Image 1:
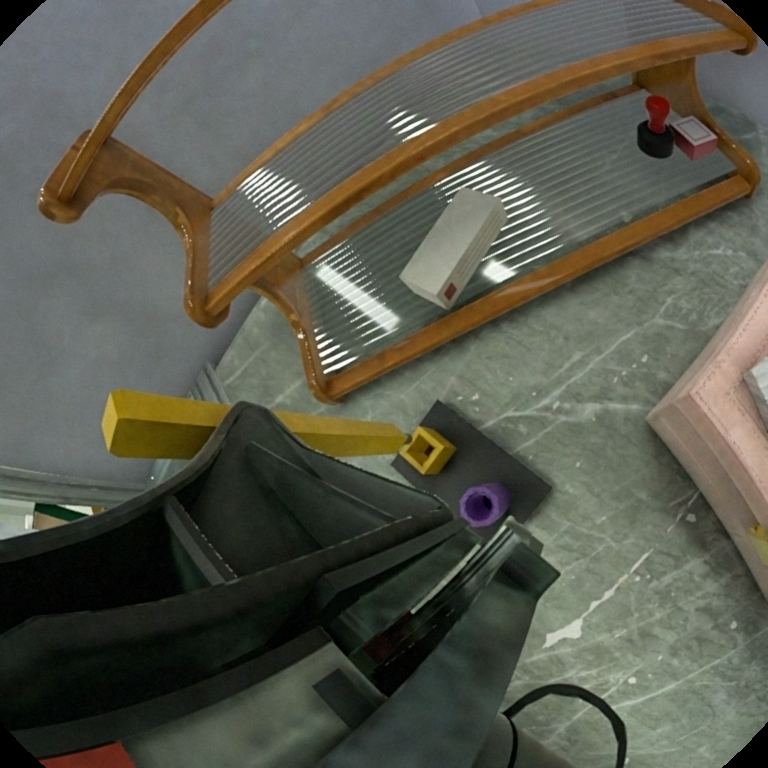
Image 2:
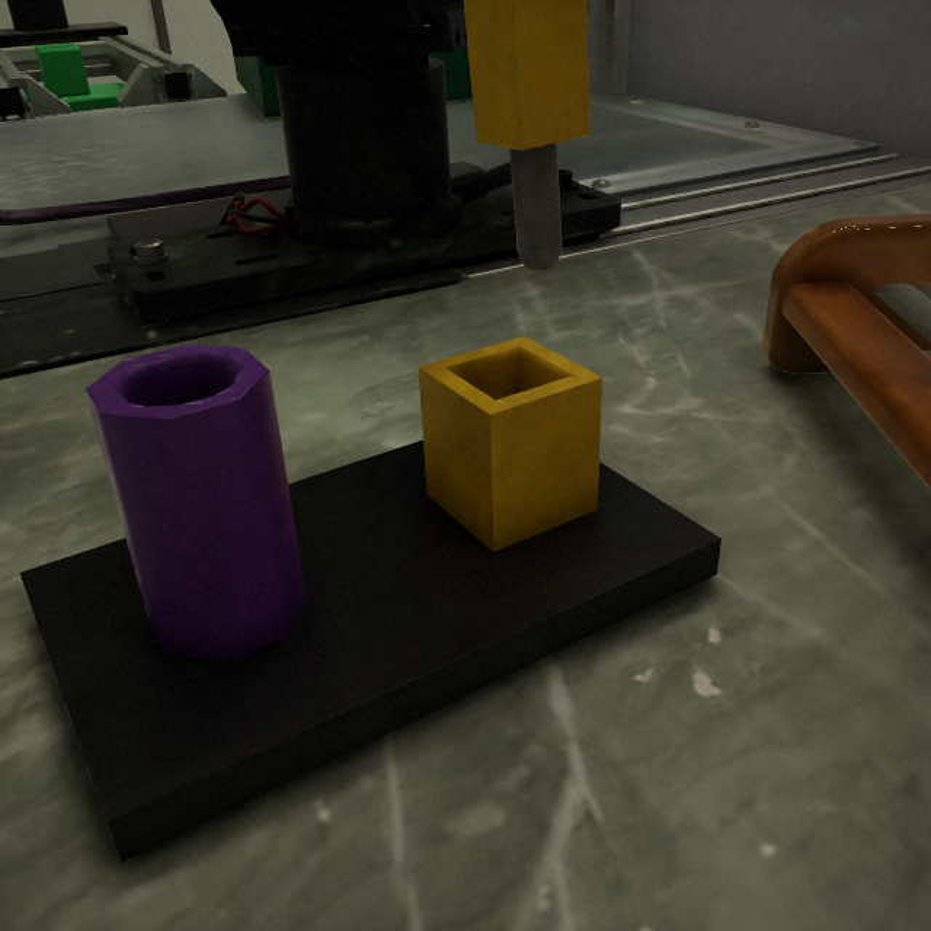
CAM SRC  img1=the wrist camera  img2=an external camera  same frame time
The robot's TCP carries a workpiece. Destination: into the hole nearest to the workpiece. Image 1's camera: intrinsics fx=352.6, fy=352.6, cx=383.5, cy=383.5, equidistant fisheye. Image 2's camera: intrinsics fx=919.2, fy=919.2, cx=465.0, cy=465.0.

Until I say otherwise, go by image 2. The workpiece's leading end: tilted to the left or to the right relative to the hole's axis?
right

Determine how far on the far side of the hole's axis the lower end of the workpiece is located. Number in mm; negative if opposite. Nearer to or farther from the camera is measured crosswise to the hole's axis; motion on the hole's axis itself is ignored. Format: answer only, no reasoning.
-2.4

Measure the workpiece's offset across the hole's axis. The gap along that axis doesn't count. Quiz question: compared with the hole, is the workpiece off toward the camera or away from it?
Toward it

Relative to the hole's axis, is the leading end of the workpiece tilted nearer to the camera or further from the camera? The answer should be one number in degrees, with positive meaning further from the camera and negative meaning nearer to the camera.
-1

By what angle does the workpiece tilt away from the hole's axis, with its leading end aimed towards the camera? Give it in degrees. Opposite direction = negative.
+1

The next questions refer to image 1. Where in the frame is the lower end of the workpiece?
[409, 439]

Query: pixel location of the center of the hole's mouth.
[420, 449]

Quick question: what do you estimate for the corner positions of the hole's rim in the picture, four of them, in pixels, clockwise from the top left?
[419, 434], [435, 447], [422, 465], [406, 451]

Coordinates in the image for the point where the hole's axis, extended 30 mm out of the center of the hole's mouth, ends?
[403, 448]

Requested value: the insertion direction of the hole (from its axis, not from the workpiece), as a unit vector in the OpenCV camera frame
[0.49, 0.21, 0.85]

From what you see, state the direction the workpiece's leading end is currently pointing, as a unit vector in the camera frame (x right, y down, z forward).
[0.49, 0.14, 0.86]

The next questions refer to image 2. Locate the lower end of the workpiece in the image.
[540, 266]

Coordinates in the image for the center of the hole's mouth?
[508, 371]

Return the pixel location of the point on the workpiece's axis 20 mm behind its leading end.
[533, 151]

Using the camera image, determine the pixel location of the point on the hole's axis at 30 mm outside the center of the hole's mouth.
[505, 217]

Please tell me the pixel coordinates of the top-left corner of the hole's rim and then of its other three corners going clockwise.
[448, 368], [518, 347], [569, 375], [496, 398]

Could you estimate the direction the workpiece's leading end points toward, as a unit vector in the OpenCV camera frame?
[0.10, 0.87, 0.49]

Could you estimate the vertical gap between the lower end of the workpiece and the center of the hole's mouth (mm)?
21.7

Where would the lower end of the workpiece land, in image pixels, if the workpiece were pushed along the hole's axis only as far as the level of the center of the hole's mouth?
[540, 376]

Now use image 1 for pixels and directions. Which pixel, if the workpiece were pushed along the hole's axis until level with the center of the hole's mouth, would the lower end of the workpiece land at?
[421, 441]

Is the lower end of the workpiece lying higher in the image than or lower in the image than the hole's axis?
higher
